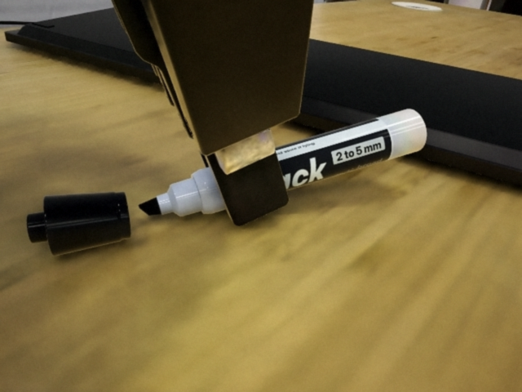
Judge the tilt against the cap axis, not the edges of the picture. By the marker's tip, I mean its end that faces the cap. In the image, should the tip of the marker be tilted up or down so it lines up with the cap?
up
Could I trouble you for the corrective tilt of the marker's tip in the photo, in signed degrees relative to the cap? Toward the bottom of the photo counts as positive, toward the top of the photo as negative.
-9°
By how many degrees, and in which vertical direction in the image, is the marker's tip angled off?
9° down
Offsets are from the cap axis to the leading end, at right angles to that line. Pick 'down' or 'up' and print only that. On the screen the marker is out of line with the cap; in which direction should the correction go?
down
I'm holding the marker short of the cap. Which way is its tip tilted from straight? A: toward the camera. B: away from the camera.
B
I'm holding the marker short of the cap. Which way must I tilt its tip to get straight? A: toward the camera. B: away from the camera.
A
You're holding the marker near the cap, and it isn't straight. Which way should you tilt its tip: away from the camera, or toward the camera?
toward
